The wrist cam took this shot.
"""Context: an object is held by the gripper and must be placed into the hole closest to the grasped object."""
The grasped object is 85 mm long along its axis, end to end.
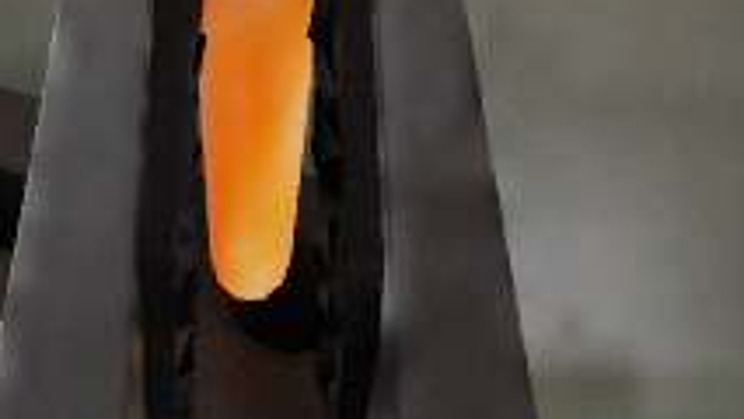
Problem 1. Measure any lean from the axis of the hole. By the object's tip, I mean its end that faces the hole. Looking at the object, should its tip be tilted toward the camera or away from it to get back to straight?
away
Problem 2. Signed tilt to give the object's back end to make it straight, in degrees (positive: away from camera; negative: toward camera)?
-2°
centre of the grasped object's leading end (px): (249, 277)
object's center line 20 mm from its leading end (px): (253, 121)
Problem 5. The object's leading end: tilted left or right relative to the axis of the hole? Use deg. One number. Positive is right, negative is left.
4
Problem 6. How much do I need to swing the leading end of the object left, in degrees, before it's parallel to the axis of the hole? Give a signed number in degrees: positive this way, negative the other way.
4
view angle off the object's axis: 38°
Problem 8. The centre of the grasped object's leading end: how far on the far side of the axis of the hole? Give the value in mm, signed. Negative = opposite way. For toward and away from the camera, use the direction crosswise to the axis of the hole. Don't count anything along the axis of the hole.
-1
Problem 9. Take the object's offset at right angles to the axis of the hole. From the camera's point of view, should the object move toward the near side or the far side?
Toward the far side.
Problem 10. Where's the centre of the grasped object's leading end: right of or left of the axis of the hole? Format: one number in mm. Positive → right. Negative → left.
-4
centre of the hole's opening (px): (291, 294)
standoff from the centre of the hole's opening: 3 mm
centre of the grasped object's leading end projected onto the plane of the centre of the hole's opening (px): (247, 294)
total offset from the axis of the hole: 4 mm
